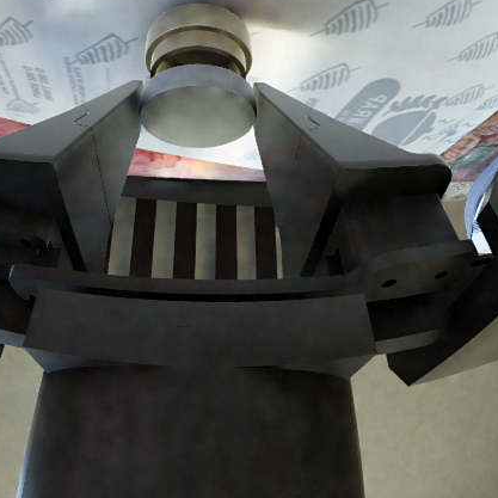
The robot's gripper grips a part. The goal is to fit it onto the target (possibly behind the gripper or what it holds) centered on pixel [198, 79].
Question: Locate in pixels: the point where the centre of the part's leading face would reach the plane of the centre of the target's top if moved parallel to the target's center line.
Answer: [198, 84]

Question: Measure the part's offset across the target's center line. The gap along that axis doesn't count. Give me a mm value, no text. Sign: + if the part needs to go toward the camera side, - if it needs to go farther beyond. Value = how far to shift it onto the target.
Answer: 2.9

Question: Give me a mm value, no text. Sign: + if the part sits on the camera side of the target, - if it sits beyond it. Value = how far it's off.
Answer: -2.9

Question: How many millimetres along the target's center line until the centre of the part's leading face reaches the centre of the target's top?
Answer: 7.1 mm

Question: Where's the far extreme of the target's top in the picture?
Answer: [197, 107]

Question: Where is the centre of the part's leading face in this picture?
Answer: [197, 100]

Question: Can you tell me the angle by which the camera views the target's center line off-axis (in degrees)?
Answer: 51°

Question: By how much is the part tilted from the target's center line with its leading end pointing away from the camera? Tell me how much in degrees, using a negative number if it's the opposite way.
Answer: -1

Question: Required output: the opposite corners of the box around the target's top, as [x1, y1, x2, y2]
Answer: [150, 45, 246, 106]
